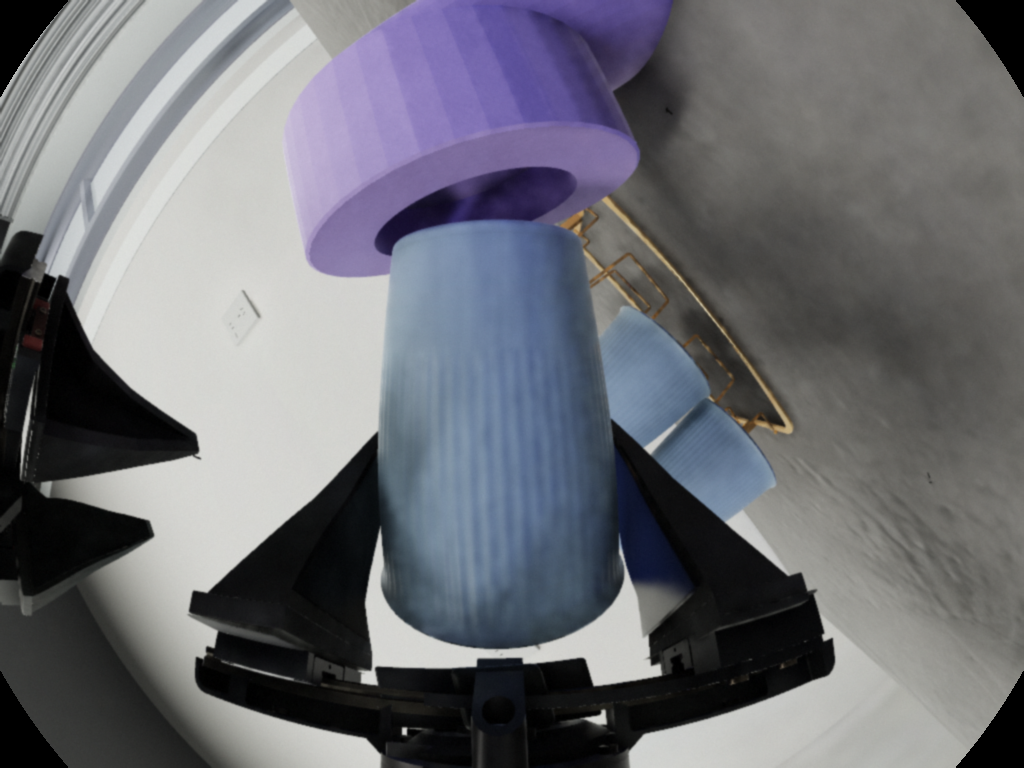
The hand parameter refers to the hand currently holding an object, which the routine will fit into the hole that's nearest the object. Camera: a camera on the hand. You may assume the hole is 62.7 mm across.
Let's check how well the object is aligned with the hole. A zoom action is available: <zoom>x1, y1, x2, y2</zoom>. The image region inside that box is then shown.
<zoom>120, 60, 700, 640</zoom>
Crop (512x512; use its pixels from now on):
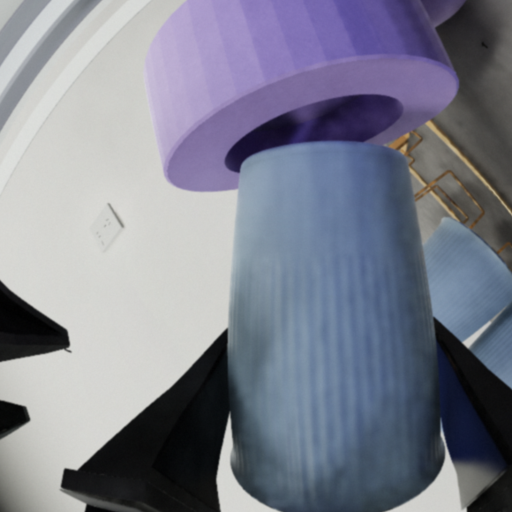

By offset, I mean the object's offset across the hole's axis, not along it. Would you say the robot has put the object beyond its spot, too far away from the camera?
Yes

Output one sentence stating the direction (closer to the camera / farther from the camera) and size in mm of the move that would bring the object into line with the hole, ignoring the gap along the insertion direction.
Move it 4.3 mm closer to the camera.

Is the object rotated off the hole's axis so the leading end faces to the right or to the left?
Right

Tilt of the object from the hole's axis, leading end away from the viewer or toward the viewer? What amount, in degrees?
Away, 0.5°
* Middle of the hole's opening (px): (315, 138)
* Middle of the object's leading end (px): (324, 162)
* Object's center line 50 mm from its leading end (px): (329, 305)
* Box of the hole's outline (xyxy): [225, 94, 403, 173]
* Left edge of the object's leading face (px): (244, 168)
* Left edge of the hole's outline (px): (229, 170)
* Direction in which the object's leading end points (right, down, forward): [-0.04, -0.99, -0.12]
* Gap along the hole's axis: 8.1 mm
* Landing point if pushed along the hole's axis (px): (317, 141)
